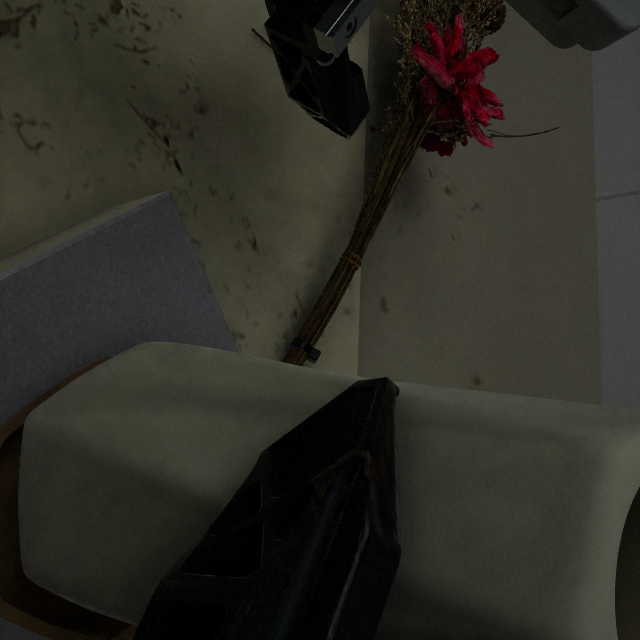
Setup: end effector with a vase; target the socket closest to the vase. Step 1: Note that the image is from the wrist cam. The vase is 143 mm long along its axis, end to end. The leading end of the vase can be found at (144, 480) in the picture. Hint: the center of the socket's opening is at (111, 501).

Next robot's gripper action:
Swing the vase's back end 3° toward the top of the picture and 10° to the far side, pivoting on its leading end. Shift the vase 6.7 mm toward the bottom of the picture and 4.9 mm to the far side. Then push it straight in.
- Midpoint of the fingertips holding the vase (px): (476, 478)
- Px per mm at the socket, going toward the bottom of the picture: 3.6
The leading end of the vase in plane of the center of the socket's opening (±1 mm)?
No
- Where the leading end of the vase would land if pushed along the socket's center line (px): (101, 476)
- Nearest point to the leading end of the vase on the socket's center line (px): (154, 506)
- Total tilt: 11°
